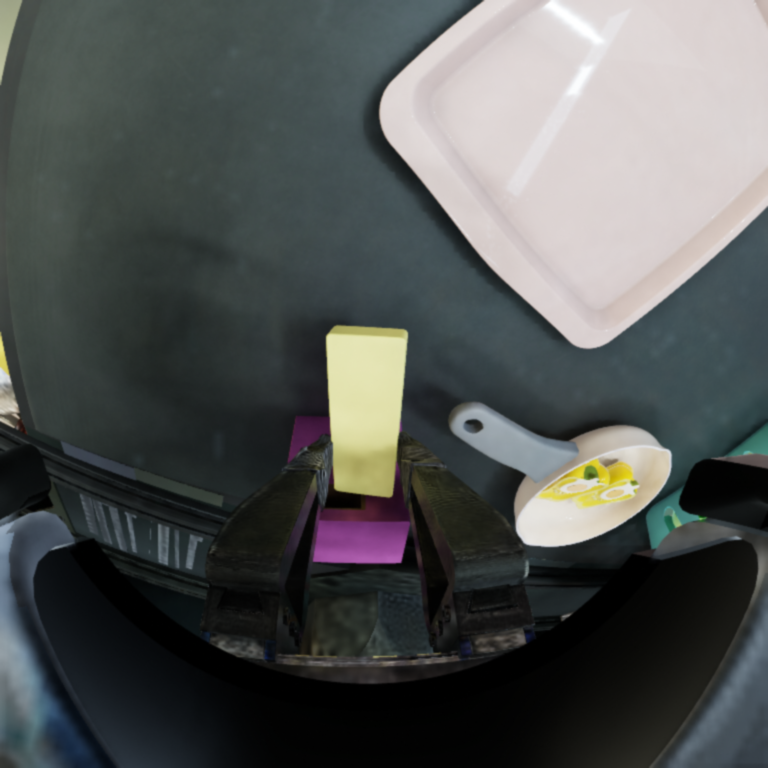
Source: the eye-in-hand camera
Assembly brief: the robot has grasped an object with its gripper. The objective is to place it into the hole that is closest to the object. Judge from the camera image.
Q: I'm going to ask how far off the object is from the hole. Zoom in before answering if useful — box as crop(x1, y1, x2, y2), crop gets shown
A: crop(200, 280, 490, 570)
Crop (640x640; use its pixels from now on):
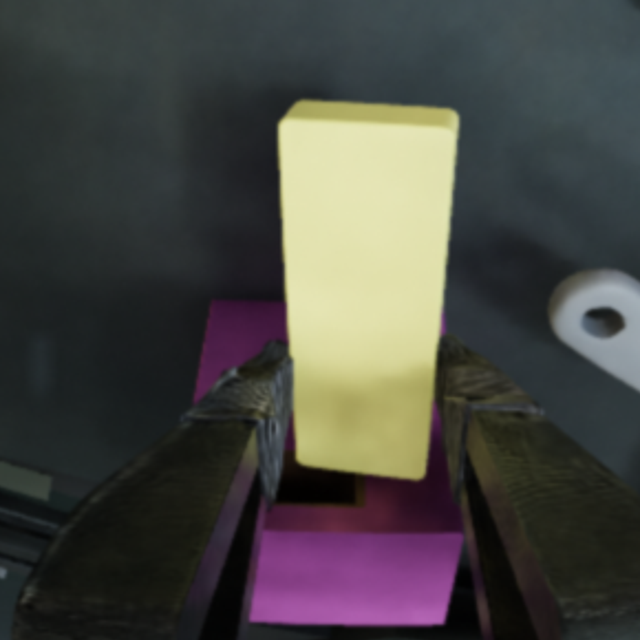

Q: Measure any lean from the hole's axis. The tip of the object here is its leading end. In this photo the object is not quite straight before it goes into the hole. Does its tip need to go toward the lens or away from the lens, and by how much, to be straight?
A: Away from the lens, 7°
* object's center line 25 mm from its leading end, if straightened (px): [366, 377]
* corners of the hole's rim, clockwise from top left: [222, 450], [356, 454], [356, 504], [216, 499]

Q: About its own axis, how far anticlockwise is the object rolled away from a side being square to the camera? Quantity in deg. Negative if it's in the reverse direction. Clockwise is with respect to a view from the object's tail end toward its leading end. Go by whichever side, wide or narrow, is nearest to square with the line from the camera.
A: -9
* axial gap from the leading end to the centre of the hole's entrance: 1.7 mm
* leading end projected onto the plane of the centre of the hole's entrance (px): [363, 462]

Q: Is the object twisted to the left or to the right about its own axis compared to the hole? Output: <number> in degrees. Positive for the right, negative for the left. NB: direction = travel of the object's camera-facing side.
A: -9
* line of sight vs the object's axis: 42 degrees

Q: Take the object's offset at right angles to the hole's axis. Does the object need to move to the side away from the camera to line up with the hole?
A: No

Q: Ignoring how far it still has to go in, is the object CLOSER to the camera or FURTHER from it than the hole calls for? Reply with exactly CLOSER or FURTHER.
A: FURTHER
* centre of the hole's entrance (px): [287, 477]
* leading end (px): [363, 457]
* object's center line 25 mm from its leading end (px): [364, 366]

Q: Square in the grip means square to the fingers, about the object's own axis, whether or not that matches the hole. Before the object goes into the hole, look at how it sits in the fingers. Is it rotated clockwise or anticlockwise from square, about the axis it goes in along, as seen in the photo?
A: It's rotated clockwise from square.

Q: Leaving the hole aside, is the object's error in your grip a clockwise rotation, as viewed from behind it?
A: Yes
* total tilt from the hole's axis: 7 degrees
